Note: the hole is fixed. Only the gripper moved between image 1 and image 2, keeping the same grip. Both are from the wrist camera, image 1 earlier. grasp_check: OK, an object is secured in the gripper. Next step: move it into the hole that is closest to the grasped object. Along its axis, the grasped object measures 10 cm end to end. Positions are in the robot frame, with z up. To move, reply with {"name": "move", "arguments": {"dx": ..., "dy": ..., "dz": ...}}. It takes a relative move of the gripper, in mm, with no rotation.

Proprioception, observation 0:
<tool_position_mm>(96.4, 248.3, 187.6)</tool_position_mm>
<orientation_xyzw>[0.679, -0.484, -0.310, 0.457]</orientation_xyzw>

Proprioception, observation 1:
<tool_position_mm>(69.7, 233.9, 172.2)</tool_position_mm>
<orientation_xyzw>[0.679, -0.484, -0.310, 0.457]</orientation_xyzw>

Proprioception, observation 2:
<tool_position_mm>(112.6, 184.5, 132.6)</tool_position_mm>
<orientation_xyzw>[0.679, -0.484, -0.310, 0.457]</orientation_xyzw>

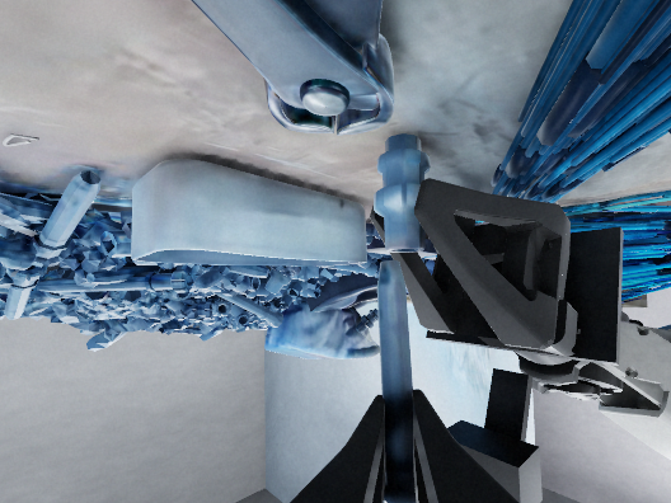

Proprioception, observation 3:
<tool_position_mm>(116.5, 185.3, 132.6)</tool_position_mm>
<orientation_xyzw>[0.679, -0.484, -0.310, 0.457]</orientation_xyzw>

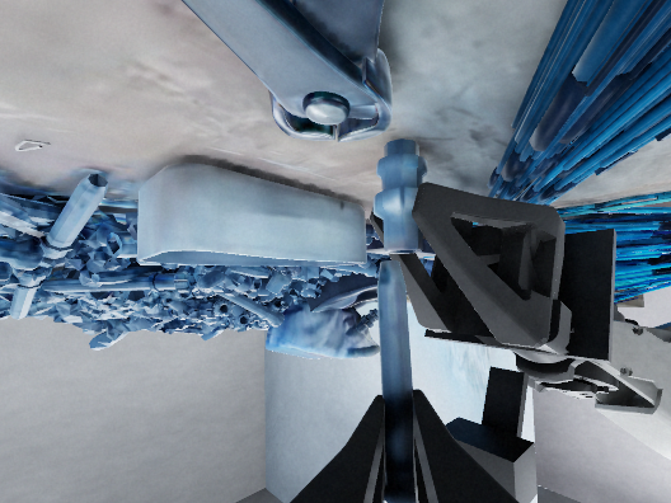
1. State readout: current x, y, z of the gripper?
(116.5, 185.3, 132.6)

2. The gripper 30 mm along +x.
{"name": "move", "arguments": {"dx": 30.0, "dy": 0.0, "dz": 0.0}}

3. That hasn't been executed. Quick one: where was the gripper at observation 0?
(96.4, 248.3, 187.6)
